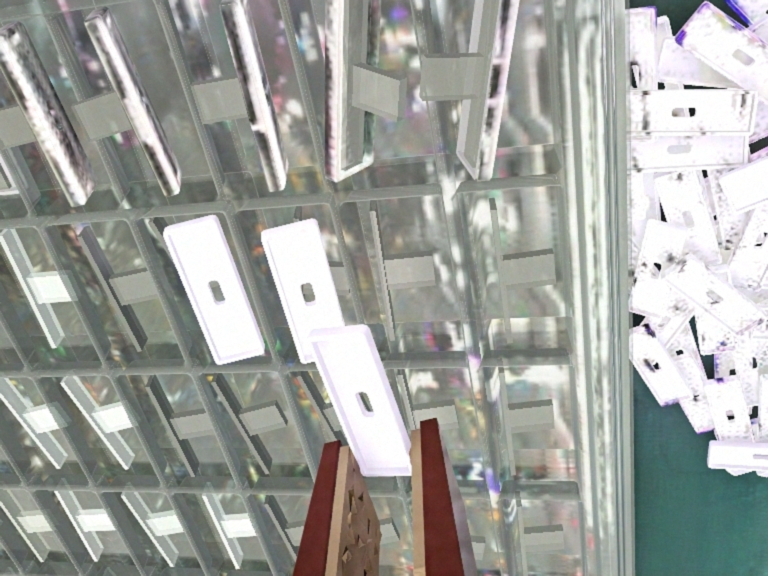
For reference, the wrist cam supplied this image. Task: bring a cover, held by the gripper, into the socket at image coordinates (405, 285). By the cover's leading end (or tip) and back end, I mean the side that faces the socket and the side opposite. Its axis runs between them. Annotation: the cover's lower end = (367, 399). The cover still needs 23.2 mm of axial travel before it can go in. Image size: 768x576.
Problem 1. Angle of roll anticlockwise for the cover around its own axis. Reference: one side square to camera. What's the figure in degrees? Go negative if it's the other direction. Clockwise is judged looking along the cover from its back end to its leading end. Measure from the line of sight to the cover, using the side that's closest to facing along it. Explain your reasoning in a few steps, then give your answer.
Across its leading end, its midline runs from (339, 400) to (395, 397)
Square to the camera, that would run from (338, 387) to (395, 411)
So it's rolled about 34° anticlockwise
=> 34
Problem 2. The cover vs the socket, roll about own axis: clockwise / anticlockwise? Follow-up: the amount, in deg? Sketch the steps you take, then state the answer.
Across its leading end, its midline runs from (339, 400) to (395, 397)
Matched to the socket, that would run from (338, 398) to (396, 400)
So it's rolled about 6° anticlockwise
=> 6° anticlockwise
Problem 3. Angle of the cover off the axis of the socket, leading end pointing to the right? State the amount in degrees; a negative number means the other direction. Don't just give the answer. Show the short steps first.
Leading end at (367, 399)
10 mm back along its center line: (352, 435)
If it were straight, that would be at (356, 436)
The difference has a component of 4.2 px to the left
At about 5.39 px/mm, that's 4.2 / 5.39 = 0.8 mm
Its back end leans asin(0.8 / 10) = 5° that way, so its leading end points to the right
=> 5
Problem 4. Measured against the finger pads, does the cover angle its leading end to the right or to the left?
Right
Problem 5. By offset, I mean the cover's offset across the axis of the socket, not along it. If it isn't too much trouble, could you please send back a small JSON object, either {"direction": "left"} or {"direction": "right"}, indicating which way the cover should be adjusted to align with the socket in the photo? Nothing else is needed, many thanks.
{"direction": "right"}
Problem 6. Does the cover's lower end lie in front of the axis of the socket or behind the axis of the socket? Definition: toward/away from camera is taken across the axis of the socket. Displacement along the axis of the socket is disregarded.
Behind
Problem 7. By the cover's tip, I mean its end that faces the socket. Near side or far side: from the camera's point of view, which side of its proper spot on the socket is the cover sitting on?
Far side
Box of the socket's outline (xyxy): [336, 195, 467, 362]
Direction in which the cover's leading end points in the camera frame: [0.25, -0.55, 0.80]
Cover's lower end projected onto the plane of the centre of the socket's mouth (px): (388, 327)
